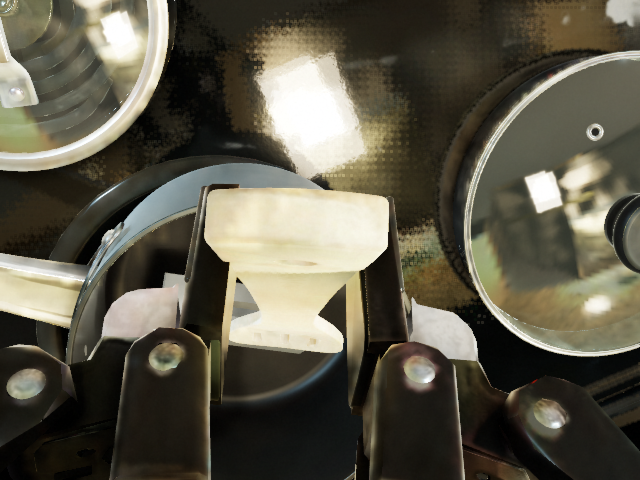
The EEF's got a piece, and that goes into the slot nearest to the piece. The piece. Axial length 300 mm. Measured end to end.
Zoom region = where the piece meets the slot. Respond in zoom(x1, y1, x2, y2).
zoom(110, 100, 490, 480)
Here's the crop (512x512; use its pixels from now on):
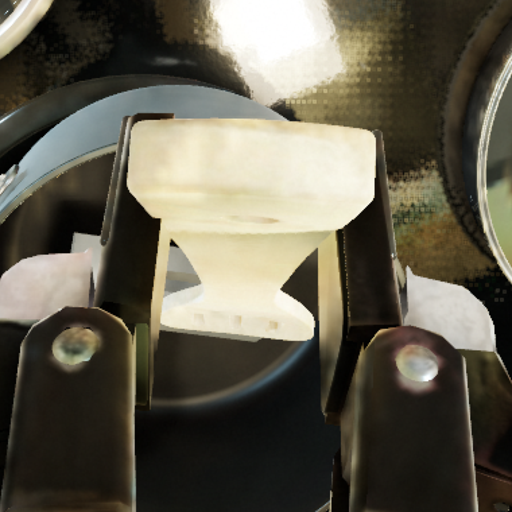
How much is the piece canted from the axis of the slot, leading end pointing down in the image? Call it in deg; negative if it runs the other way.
-3
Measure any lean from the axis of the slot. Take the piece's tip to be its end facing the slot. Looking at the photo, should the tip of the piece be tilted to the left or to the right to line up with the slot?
To the left.
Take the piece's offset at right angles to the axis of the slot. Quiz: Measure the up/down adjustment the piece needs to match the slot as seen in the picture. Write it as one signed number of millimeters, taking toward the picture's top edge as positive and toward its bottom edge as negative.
+18 mm
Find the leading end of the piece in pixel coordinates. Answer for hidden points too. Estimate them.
[234, 327]
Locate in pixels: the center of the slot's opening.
[186, 283]
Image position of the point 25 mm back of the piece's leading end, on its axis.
[234, 323]
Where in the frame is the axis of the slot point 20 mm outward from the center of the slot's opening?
[191, 275]
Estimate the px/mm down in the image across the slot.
2.4
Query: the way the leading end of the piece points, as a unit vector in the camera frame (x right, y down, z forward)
[-0.06, 0.21, 0.98]
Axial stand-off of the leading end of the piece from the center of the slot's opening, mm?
Can't tell exactly from nearly end-on: probably 0 to 22 mm. A look from the side would settle it.
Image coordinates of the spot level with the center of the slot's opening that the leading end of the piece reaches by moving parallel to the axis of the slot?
[232, 328]
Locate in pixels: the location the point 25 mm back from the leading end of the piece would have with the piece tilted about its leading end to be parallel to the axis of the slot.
[244, 320]
